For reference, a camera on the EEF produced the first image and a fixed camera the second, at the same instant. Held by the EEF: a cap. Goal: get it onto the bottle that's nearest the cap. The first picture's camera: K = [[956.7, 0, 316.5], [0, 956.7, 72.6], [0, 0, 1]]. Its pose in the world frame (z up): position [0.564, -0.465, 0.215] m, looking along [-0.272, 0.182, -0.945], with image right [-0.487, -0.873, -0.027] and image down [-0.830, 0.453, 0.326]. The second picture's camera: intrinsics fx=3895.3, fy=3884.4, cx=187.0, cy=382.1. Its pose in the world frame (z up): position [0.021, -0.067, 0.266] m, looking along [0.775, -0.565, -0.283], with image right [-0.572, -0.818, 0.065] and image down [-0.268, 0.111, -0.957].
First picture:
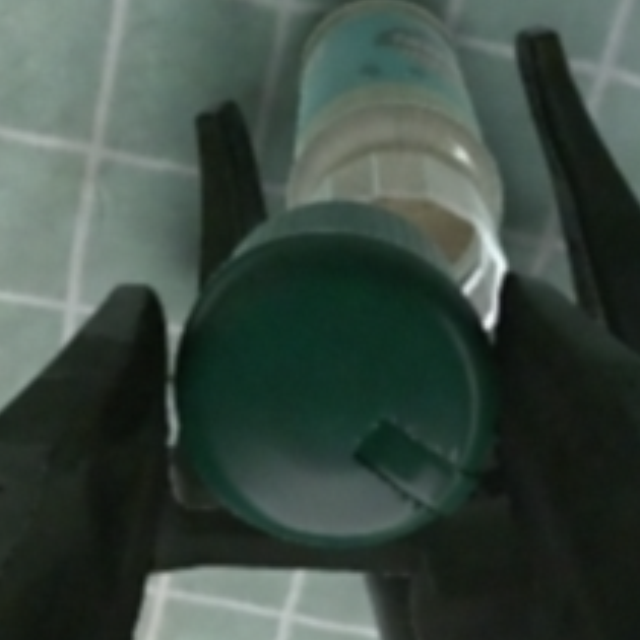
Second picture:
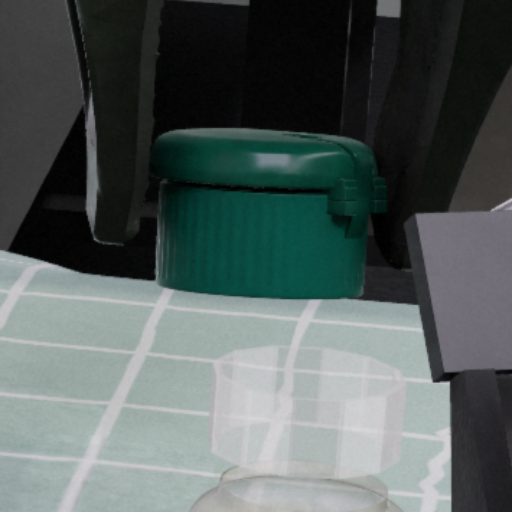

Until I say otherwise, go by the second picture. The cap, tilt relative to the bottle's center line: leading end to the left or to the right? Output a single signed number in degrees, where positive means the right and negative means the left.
+1
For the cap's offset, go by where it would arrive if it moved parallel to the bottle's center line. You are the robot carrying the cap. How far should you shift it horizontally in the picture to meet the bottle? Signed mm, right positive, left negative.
+8.9 mm
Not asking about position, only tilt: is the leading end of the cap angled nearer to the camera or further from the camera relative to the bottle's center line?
Nearer
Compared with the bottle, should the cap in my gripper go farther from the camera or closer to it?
It should go closer to the camera.
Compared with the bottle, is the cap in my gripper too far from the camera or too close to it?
It's too far from the camera.
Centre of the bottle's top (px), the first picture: (398, 285)
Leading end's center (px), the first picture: (339, 319)
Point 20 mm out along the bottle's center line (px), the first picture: (407, 370)
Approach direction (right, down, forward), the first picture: [0.03, -0.33, 0.95]
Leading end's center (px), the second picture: (259, 290)
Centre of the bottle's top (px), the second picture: (308, 372)
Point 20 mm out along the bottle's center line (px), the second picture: (318, 252)
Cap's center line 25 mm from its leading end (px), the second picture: (266, 134)
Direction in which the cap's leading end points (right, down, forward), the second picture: [-0.05, 0.99, 0.11]
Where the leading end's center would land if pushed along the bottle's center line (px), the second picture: (253, 366)
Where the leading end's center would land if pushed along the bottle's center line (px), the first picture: (339, 269)
